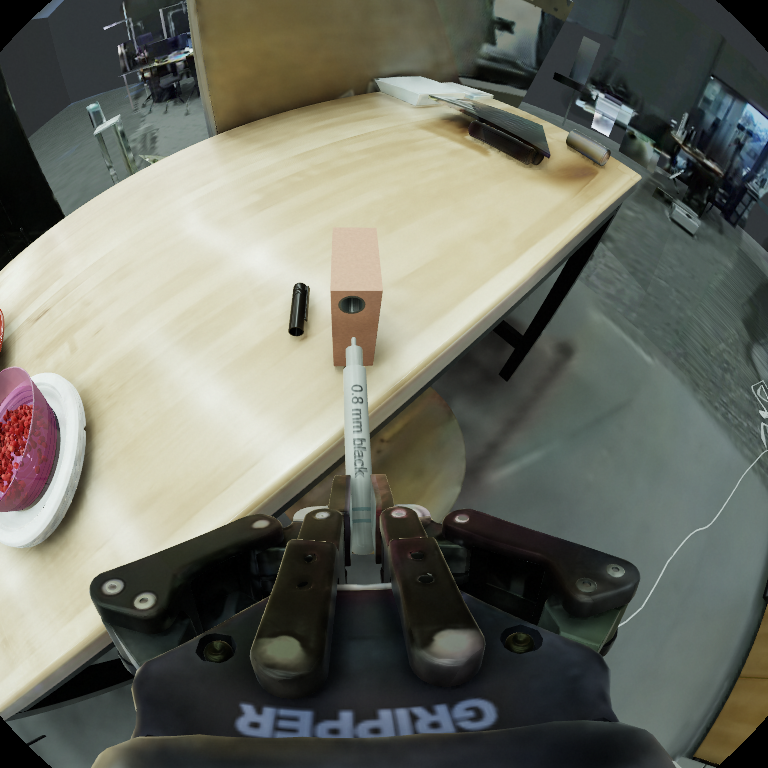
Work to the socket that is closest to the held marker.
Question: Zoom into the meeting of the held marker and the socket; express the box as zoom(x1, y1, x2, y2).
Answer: zoom(270, 270, 430, 430)
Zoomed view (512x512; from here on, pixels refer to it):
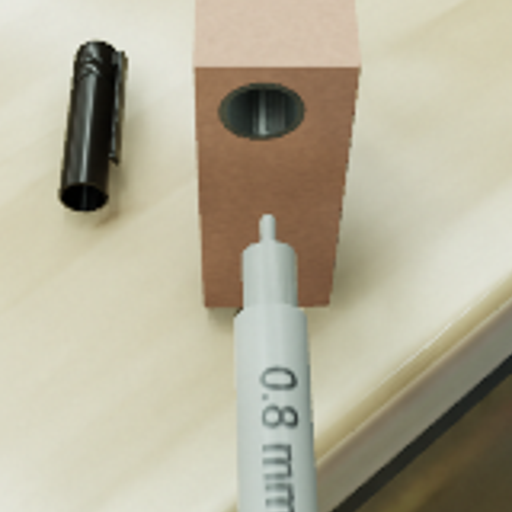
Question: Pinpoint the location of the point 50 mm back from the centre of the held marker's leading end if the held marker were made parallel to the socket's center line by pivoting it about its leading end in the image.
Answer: [279, 494]
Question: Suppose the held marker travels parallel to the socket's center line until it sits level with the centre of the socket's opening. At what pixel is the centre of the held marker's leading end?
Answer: [265, 119]
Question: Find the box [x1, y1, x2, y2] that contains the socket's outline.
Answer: [226, 87, 297, 135]
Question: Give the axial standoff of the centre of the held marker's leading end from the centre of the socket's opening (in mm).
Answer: 21.5 mm
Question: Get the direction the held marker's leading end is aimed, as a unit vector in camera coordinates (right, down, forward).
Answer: [-0.07, -0.88, 0.47]
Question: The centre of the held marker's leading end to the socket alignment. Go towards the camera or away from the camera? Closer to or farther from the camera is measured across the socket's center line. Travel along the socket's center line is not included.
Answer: towards
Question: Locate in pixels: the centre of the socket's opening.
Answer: [262, 112]
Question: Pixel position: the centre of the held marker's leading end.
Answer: [267, 215]
